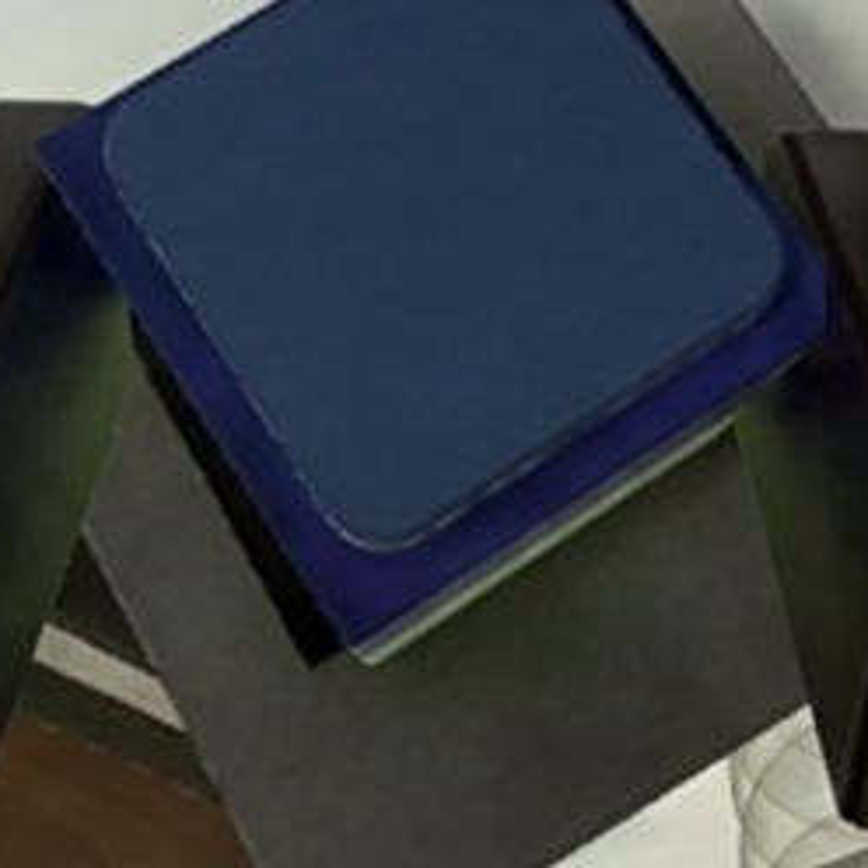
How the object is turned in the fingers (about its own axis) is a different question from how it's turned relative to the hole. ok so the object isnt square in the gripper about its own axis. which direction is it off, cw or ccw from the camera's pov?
ccw
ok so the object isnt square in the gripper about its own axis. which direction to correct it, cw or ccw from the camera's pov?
cw
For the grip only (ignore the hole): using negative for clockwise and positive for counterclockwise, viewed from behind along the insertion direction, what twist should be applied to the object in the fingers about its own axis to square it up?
-35.2°
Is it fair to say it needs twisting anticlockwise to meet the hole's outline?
No
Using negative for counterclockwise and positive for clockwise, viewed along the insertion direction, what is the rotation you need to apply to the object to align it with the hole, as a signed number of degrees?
+3.0°
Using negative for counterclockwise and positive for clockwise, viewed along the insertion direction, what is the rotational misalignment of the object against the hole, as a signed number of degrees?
-3.0°
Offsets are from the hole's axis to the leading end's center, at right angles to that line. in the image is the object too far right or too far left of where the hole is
too far right
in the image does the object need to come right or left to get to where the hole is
left
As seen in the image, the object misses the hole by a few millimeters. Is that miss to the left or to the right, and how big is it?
To the right, 3.2 mm
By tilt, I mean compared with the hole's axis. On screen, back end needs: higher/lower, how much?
Higher, 2.9°
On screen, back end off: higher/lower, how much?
Lower, 2.9°
